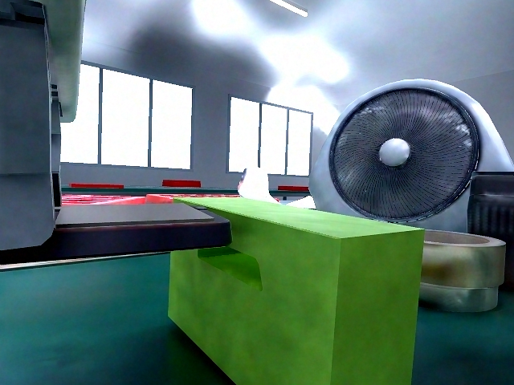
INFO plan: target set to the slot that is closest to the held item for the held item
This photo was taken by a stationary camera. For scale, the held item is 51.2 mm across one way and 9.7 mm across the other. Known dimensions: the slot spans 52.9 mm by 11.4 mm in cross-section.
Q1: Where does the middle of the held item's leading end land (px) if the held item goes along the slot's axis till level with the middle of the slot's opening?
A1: [223, 221]
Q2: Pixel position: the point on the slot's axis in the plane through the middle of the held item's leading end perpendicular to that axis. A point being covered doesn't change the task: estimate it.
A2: [216, 260]
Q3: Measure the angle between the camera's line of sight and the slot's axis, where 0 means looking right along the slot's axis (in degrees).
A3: 59 degrees
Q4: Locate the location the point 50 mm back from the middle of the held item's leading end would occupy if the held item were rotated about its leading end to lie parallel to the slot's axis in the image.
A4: [84, 228]
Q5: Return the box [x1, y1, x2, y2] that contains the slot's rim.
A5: [197, 236, 262, 290]
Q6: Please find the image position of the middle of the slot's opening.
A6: [225, 259]
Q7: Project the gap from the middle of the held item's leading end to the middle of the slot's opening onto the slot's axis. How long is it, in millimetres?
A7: 4.5 mm
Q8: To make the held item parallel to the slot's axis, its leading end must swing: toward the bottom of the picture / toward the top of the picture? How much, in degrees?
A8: Up, 1 degree
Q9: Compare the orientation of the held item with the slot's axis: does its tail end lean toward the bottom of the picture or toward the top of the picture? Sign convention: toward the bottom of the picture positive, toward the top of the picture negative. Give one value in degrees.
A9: -1
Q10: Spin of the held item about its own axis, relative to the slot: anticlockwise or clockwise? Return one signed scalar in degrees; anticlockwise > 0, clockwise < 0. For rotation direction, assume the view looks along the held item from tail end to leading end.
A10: -1
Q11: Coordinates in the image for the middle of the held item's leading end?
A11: [214, 221]
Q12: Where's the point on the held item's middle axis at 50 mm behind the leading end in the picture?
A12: [82, 227]
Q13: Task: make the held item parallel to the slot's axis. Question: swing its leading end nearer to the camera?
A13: No
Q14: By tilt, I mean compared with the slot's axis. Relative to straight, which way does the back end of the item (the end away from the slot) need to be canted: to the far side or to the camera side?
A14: Camera side
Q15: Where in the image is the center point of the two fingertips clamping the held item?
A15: [29, 229]
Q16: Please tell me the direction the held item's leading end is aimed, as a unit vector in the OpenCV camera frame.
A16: [0.89, 0.00, 0.46]
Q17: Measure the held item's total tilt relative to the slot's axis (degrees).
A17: 9 degrees
